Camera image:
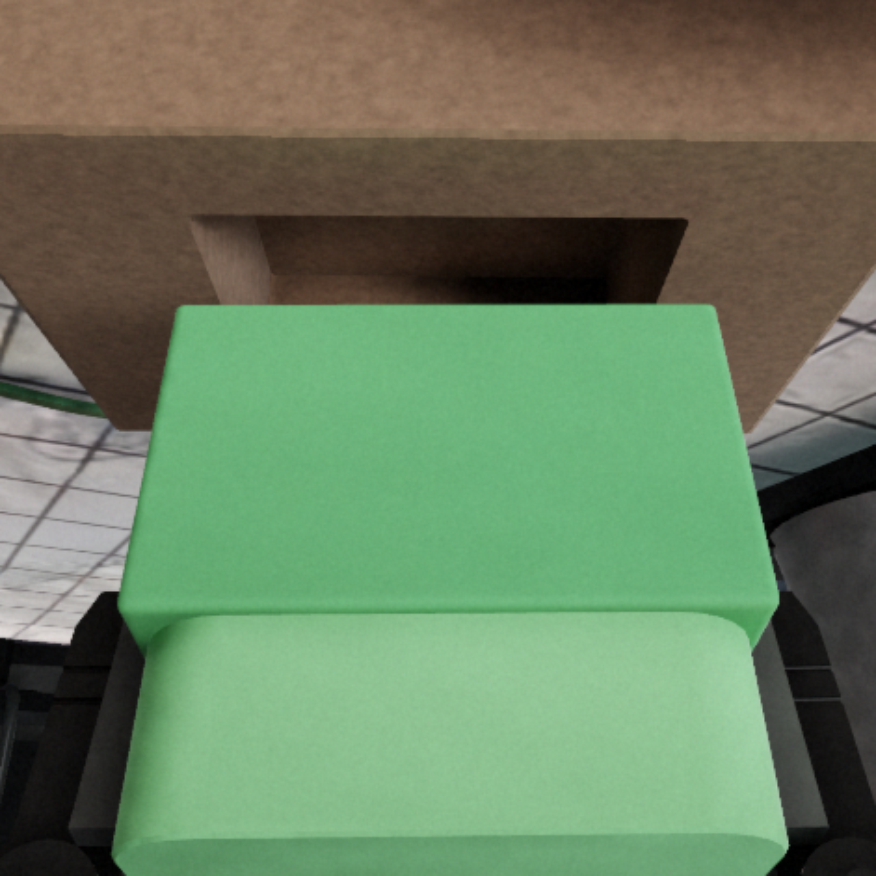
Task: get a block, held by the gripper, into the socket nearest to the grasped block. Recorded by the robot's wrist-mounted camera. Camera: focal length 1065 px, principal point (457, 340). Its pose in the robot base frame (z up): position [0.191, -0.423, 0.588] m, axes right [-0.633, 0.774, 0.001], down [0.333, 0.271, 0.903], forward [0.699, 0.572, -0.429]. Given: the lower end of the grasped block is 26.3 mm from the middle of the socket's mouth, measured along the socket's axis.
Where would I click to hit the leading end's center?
(445, 452)

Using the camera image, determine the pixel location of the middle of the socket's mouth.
(438, 327)

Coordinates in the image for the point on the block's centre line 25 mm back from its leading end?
(447, 622)

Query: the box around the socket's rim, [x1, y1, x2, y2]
[184, 214, 690, 406]

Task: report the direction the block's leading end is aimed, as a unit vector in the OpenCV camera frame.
[-0.01, -0.77, 0.63]

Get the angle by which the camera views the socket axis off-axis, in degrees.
64

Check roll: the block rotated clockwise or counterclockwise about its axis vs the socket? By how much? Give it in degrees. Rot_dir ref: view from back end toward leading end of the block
0°

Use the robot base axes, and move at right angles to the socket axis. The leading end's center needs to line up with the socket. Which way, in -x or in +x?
+x

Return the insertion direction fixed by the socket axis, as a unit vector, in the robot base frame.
[0.00, 0.00, -1.00]

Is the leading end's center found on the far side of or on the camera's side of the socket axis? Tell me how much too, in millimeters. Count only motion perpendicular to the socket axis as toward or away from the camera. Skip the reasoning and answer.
15 mm to the camera's side

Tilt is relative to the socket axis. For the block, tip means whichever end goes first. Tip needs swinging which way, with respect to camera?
Toward the camera.

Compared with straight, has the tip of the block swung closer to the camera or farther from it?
farther

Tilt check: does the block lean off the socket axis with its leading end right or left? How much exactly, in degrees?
1° left

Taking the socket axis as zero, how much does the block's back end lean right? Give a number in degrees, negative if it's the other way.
+1

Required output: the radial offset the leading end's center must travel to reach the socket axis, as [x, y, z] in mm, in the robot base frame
[12.3, 8.2, 0.0]

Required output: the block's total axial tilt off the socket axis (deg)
14
